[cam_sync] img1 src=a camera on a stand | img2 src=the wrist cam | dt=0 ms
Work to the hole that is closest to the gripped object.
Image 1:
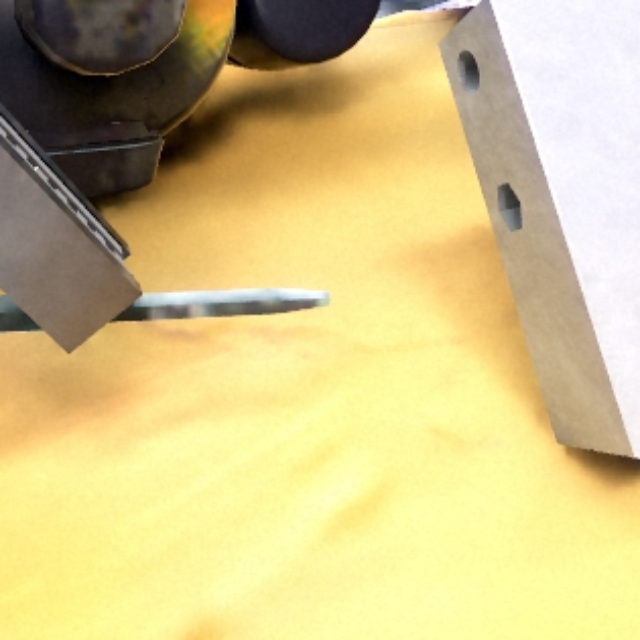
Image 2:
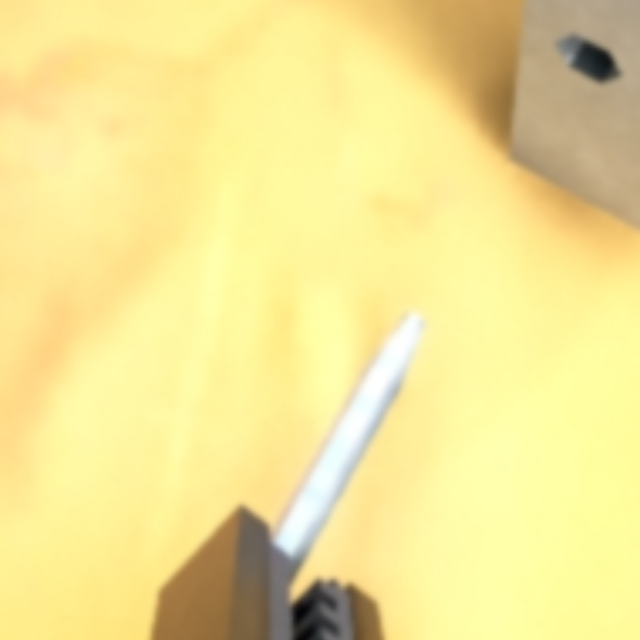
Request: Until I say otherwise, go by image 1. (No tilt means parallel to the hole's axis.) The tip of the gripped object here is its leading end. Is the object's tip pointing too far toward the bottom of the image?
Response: Yes

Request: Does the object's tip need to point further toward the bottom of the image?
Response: No

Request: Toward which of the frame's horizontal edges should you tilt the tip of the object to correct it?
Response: Toward the top edge

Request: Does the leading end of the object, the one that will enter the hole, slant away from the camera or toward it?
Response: away

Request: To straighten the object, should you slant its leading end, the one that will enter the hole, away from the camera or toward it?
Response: toward

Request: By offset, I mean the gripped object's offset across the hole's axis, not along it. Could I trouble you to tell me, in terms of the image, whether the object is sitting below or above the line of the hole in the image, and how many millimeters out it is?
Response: Below, 7.2 mm

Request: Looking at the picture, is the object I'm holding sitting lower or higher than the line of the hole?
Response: lower
